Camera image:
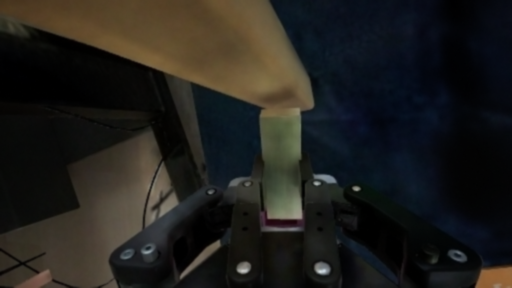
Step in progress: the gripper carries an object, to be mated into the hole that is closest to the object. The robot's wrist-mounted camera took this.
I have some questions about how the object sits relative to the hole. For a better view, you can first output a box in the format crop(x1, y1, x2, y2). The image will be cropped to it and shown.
crop(200, 80, 360, 240)
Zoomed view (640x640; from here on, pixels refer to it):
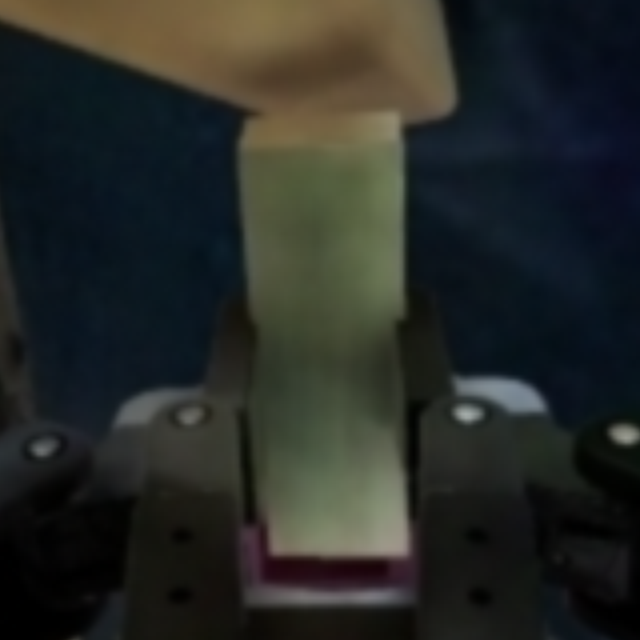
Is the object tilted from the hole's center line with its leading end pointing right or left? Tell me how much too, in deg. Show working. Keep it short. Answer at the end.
Leading end at (339, 529)
50 mm back along its center line: (327, 279)
If it were straight, that would be at (327, 280)
The difference has a component of 0.2 px right
At about 6.23 px/mm, that's 0.2 / 6.23 = 0.0 mm
Its back end leans asin(0.0 / 50) = 0° that way
=> 0°
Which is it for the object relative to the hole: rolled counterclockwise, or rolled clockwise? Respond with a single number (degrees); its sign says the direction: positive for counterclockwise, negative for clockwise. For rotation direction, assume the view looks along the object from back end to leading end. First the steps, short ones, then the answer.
Across its leading end, its midline runs from (273, 529) to (407, 529)
Matched to the hole, that would run from (273, 533) to (406, 525)
So it's rolled about 5° clockwise
=> -5
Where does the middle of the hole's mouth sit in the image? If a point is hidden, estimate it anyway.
(325, 550)
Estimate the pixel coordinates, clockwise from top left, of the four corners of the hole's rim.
(258, 525), (387, 518), (397, 576), (259, 583)
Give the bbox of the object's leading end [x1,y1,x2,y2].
[270, 502, 409, 558]
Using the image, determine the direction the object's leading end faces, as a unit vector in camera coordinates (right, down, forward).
[0.08, 0.91, 0.41]
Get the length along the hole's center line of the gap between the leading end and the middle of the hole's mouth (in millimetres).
6.9
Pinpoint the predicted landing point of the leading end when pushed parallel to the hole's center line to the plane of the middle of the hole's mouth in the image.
(341, 559)
